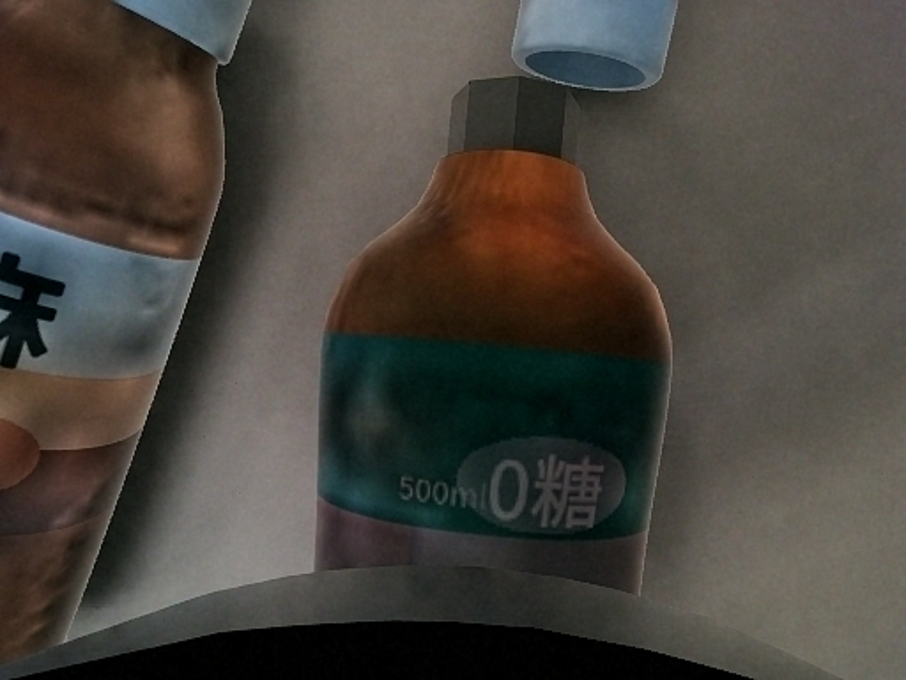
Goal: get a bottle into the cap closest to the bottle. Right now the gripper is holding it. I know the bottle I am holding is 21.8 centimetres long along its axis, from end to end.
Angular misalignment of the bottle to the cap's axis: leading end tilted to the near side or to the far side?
Far side
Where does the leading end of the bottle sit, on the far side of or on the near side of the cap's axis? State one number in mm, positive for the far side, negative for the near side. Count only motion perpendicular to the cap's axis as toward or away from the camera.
-6.1
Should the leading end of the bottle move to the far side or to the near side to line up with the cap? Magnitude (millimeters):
Far side, 6.1 mm
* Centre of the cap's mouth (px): (584, 70)
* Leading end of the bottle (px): (515, 102)
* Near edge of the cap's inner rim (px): (590, 53)
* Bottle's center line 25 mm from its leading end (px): (504, 232)
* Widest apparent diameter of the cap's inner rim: 122 px
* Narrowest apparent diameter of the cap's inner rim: 33 px
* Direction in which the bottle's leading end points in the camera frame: [0.09, -1.00, 0.04]
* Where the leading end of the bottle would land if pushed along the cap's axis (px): (525, 51)
